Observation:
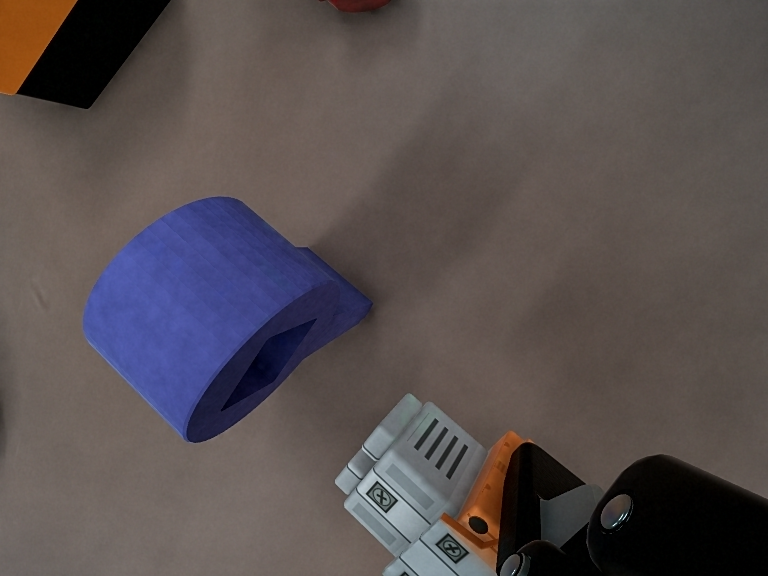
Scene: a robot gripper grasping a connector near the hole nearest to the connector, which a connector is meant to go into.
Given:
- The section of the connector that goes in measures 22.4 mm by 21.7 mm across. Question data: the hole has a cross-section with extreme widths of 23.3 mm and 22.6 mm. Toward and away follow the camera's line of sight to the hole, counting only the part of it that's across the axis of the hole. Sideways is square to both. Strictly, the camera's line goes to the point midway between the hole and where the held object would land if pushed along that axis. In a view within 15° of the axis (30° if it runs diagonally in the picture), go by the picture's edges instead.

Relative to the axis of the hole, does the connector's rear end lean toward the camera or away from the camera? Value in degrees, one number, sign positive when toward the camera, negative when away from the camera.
1
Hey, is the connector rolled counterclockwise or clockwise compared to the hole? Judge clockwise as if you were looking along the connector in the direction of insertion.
Counterclockwise
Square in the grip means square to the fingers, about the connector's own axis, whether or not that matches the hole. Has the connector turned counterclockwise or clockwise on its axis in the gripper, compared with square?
Counterclockwise
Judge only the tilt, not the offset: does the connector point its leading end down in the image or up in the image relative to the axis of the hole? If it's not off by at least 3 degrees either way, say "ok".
ok
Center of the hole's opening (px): (271,362)
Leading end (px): (371,436)
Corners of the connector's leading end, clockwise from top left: (409,390), (366,444), (332,483), (377,425)
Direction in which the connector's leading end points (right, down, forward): [-0.75, -0.63, 0.20]
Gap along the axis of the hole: 29.5 mm
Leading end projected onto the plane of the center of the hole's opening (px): (279,352)
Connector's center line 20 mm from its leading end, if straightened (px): (438,497)
